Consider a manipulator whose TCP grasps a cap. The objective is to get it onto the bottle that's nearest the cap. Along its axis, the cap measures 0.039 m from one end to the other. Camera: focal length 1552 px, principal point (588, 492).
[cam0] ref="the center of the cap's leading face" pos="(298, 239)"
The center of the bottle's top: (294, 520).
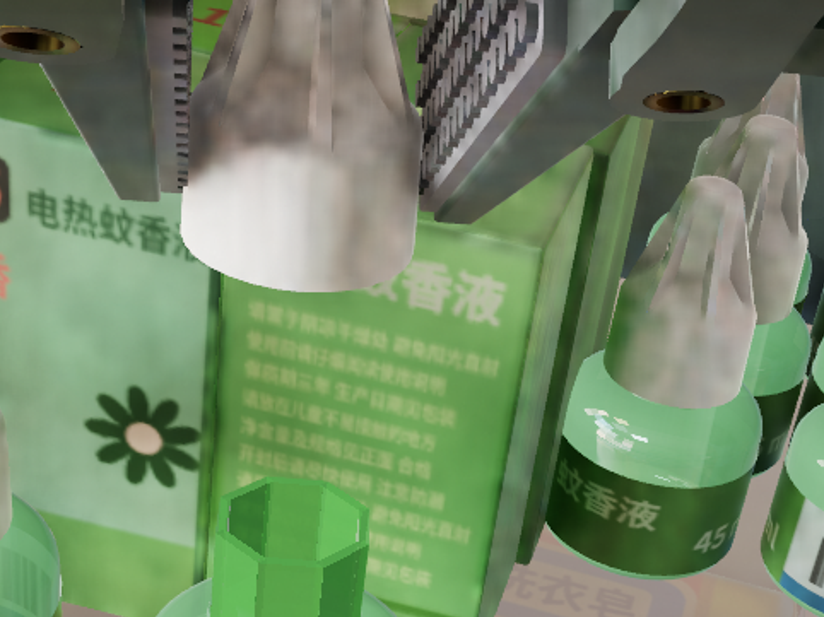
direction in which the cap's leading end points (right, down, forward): [-0.17, 0.81, 0.56]
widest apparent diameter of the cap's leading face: 232 px
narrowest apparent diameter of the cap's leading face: 103 px
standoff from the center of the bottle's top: 42.4 mm
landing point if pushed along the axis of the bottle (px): (274, 529)

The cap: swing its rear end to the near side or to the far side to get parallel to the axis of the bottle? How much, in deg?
far side, 1 deg

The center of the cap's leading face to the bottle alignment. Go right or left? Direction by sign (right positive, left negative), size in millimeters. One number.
2.5

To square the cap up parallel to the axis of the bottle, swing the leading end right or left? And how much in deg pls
left, 1 deg
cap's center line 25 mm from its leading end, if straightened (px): (316, 31)

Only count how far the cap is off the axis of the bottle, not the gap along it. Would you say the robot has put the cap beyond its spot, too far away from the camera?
No

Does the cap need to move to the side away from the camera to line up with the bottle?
Yes
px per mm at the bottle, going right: 7.6
